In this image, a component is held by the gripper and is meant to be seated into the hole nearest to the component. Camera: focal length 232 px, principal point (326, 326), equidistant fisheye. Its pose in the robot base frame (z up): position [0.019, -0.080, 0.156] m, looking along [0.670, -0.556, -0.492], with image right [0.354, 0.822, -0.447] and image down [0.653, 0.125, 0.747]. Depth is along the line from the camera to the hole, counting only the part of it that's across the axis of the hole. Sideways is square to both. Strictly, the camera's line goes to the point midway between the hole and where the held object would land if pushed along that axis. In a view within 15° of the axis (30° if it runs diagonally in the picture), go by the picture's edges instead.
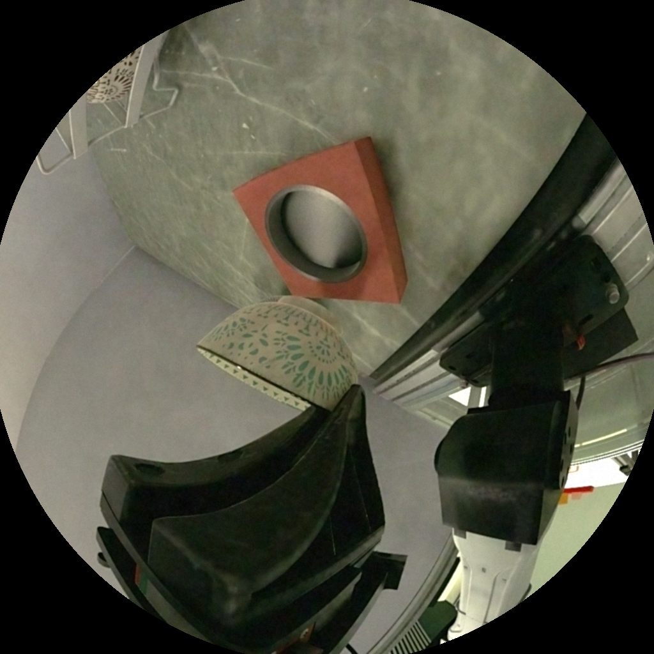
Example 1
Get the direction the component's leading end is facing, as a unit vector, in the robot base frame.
[-0.12, -0.01, -0.99]
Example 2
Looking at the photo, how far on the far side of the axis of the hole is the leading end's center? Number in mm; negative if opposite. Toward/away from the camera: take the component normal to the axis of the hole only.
+24.5
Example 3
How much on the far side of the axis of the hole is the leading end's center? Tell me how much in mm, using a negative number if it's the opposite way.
+24.5
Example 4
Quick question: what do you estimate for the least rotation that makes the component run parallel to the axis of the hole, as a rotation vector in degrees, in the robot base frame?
[0, -7, 0]
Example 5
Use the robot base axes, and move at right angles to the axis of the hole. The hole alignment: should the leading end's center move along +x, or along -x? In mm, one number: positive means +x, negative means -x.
-43.0
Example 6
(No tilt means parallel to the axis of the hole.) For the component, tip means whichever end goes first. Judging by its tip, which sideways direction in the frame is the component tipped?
Left
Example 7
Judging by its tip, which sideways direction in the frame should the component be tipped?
Right
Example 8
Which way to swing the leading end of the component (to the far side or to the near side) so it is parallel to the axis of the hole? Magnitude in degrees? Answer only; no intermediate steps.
Far side, 4°
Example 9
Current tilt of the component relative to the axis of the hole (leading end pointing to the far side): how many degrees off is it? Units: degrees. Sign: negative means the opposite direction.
-4
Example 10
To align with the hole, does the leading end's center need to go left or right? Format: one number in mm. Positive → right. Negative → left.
-35.4
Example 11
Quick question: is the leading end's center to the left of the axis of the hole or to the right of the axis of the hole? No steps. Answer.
Right
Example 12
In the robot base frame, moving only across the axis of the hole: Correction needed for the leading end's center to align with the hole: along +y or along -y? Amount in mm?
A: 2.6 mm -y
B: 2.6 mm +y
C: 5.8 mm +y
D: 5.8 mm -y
A
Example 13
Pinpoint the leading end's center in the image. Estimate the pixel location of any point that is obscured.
(310, 317)
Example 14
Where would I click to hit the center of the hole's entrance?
(311, 239)
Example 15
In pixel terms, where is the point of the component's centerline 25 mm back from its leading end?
(295, 346)
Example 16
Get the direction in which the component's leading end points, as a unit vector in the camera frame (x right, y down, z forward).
[0.39, -0.82, 0.41]
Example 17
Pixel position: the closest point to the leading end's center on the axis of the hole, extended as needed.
(280, 272)
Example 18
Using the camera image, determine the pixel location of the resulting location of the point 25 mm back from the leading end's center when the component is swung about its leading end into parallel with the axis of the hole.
(293, 343)
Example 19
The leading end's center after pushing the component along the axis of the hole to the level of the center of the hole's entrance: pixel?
(333, 282)
